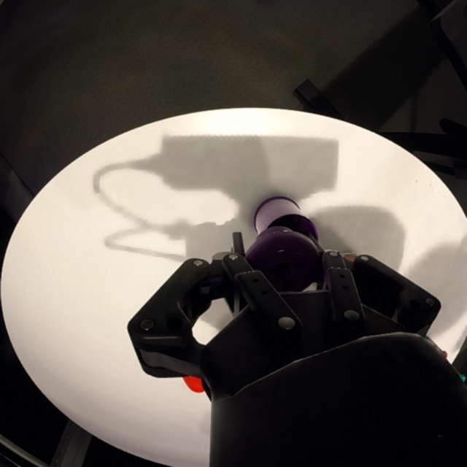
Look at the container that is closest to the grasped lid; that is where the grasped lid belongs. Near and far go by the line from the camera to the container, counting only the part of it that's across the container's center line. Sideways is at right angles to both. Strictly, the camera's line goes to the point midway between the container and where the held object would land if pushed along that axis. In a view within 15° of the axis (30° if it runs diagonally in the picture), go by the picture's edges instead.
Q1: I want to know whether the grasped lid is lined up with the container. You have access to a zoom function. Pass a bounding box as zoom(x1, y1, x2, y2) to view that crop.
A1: zoom(200, 160, 360, 320)
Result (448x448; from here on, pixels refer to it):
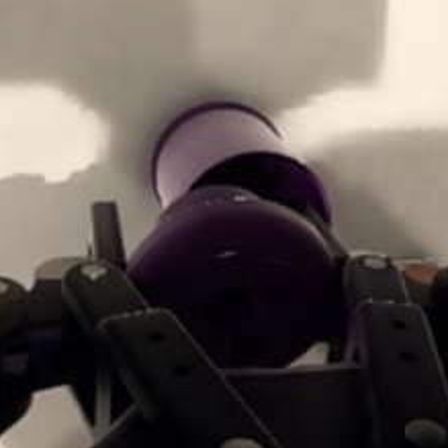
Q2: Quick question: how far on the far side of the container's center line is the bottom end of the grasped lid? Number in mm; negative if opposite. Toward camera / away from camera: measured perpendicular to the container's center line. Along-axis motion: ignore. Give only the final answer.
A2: -11.2
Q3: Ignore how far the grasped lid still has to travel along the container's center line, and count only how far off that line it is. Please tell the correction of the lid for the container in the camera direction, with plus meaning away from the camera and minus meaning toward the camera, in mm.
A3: +11.2 mm
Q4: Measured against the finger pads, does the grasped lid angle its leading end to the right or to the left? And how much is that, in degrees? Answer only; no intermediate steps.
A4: 0°
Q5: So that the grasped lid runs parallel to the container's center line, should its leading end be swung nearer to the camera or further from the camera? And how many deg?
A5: further, 11°
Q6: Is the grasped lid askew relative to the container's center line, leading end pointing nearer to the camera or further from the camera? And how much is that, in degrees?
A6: nearer, 11°
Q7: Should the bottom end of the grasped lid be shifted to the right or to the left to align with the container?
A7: right
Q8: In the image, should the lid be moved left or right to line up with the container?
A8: Right
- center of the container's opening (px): [254, 229]
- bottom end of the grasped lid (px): [213, 237]
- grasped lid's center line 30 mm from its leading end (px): [236, 326]
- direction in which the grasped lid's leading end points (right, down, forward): [-0.02, -0.55, 0.83]
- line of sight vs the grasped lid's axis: 38°
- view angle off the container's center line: 27°
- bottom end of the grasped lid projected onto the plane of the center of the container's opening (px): [202, 212]
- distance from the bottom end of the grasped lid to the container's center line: 15.0 mm
